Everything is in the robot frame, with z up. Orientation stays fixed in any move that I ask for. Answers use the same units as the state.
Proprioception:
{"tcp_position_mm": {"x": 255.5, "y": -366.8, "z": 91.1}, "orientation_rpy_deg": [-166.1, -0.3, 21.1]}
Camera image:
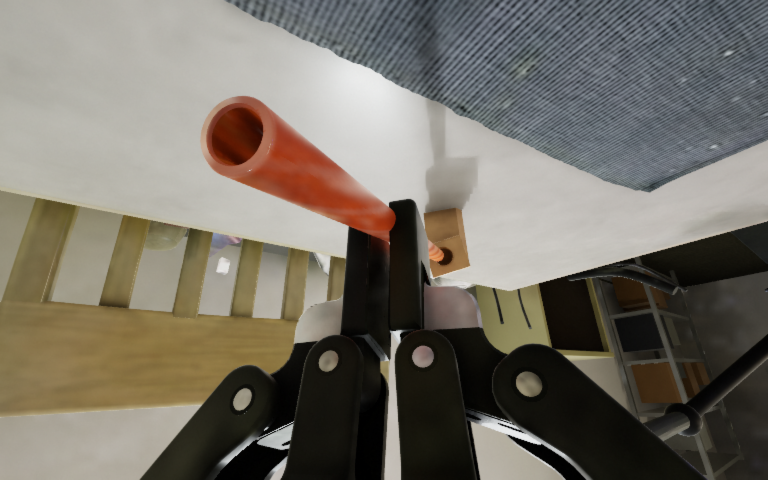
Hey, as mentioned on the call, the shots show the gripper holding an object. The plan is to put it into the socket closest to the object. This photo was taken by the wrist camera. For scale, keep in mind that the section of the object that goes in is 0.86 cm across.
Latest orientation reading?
[-166.1, -0.3, 21.1]
